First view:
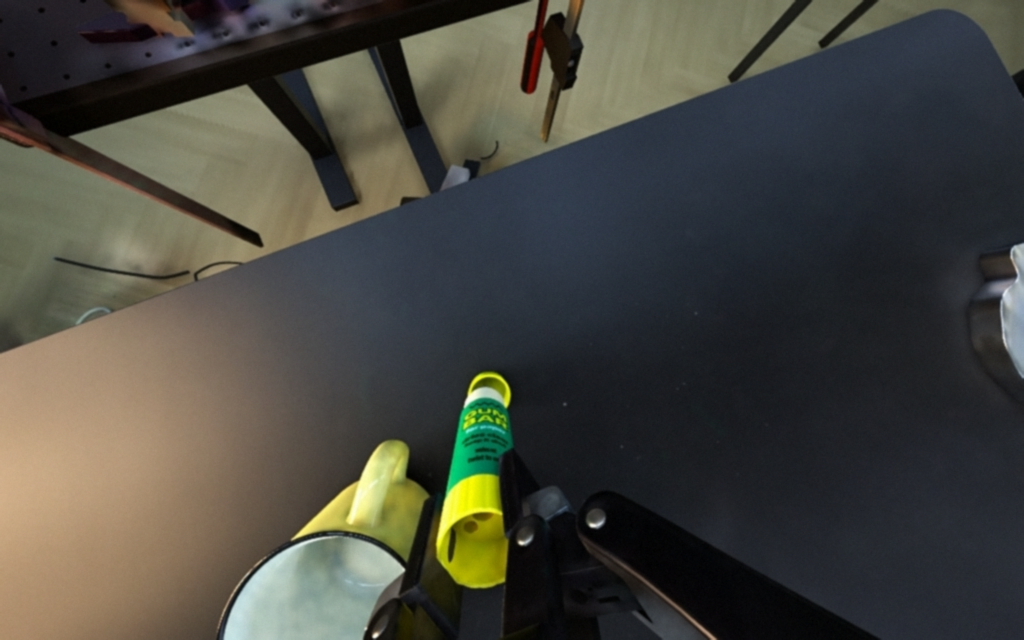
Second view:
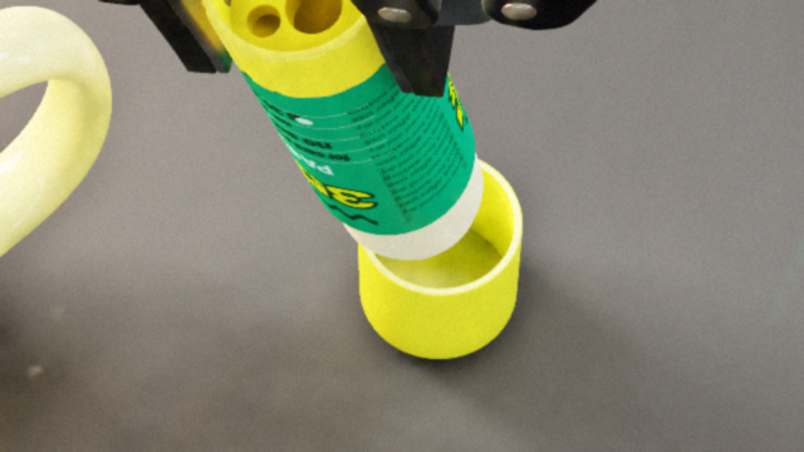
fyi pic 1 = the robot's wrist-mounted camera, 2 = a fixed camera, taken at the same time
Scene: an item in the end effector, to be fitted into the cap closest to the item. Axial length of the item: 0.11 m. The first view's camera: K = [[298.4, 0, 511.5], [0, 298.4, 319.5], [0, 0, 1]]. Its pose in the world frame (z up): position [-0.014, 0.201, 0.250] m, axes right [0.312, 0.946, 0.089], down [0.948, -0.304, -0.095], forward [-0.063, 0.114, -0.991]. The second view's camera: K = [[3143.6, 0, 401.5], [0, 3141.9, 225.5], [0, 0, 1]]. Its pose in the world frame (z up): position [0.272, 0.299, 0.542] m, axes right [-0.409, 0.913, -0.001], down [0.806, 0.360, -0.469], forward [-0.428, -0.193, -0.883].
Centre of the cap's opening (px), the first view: [489, 395]
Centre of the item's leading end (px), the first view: [485, 404]
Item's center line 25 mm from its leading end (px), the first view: [484, 421]
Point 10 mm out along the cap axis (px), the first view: [489, 398]
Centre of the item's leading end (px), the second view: [413, 196]
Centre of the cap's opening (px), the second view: [439, 222]
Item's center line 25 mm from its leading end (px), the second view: [390, 152]
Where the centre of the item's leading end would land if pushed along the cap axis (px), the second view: [413, 225]
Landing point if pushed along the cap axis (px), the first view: [485, 401]
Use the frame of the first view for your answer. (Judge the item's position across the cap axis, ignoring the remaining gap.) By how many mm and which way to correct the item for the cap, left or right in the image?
3 mm right
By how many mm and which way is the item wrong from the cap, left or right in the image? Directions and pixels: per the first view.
3 mm left
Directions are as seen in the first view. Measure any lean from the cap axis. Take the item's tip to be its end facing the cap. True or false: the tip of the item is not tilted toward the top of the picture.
False
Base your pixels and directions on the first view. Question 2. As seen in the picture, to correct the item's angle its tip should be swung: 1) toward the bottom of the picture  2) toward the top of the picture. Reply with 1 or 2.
1
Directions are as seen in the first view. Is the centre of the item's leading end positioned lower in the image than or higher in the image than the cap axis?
Lower
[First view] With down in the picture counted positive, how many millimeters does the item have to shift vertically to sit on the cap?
-4 mm
